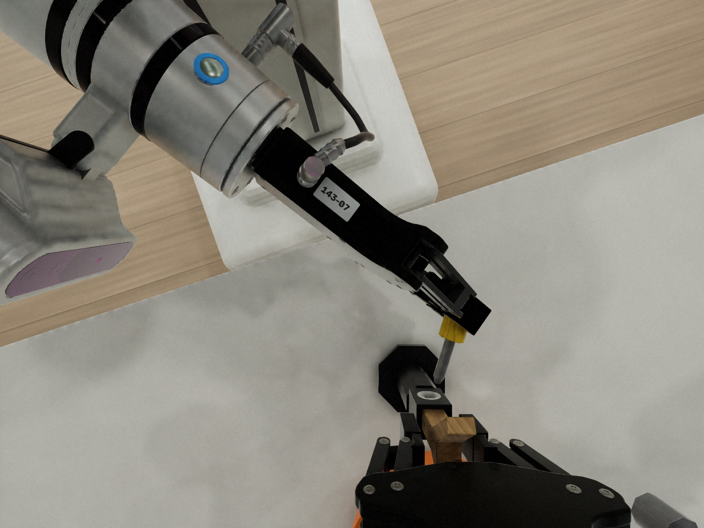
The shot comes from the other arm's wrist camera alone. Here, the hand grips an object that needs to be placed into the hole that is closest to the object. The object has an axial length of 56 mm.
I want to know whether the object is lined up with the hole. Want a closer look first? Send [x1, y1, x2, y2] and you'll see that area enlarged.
[380, 330, 480, 430]
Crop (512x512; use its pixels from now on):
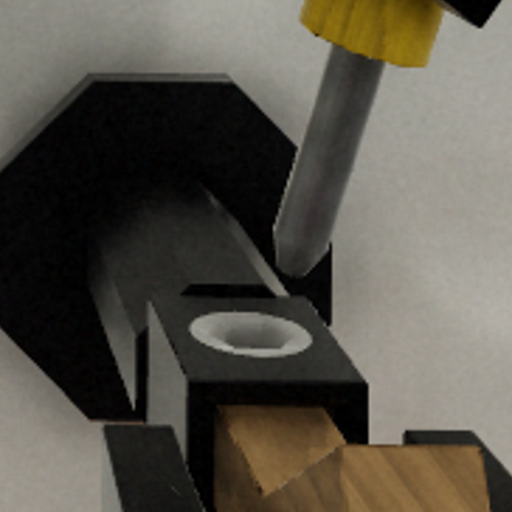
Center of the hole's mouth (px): (250, 333)
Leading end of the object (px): (289, 272)
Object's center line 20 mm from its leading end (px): (340, 111)
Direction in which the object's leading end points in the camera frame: [-0.29, 0.96, 0.04]
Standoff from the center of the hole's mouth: 8 mm
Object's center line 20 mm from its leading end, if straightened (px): (291, 101)
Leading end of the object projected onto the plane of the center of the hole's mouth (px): (289, 338)

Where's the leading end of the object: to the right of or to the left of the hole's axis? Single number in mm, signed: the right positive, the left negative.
4

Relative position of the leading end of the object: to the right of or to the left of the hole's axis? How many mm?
4 mm right

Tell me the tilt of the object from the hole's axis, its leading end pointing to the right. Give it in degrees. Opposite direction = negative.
-16
